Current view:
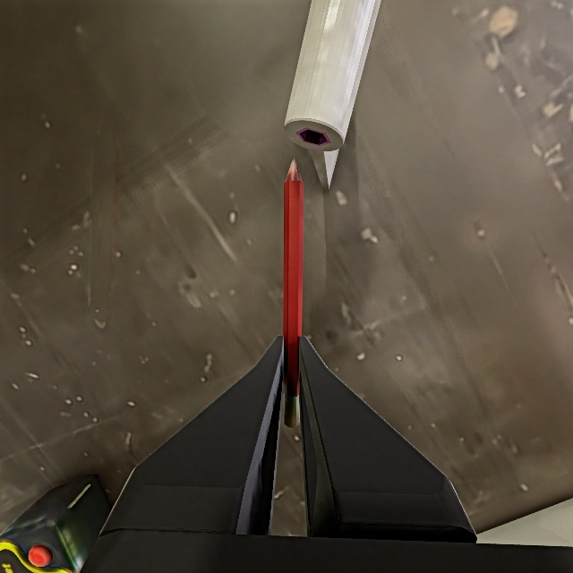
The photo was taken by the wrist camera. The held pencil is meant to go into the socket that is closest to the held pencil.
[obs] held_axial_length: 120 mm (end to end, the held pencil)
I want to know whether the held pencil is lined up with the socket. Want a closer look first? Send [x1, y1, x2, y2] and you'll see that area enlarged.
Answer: [220, 100, 350, 230]
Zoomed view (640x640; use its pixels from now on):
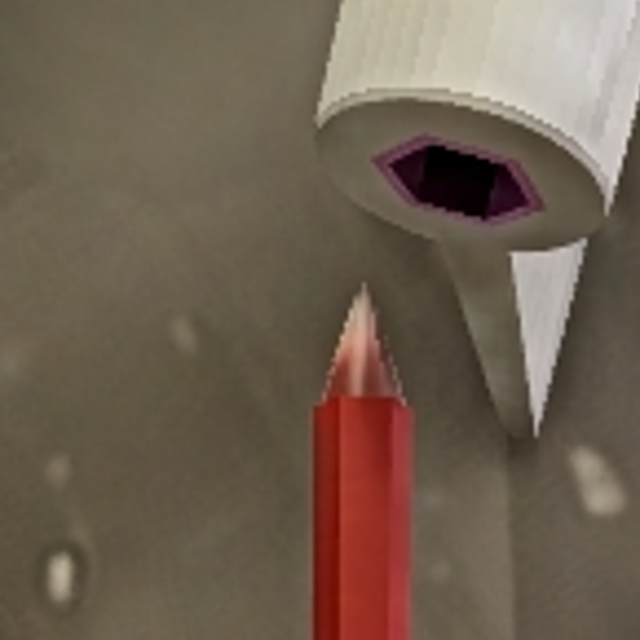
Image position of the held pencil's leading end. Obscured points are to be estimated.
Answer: (364,283)
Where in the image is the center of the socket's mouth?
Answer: (459,184)
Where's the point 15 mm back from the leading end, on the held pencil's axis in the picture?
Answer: (362,469)
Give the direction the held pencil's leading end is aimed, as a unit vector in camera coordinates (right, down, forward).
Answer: [0.01, -0.99, -0.13]
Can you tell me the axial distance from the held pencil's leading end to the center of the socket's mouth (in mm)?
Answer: 2.6 mm
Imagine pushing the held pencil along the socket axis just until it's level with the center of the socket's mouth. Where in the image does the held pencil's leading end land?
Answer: (371,251)
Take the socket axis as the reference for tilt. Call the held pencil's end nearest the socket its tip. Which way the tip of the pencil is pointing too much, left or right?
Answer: It points too much to the left.
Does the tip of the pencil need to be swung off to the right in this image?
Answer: Yes.
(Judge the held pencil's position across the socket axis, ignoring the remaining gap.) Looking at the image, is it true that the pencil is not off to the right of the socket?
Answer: Yes
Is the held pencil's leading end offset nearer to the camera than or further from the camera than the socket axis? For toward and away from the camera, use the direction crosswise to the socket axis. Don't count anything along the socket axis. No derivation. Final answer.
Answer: Further
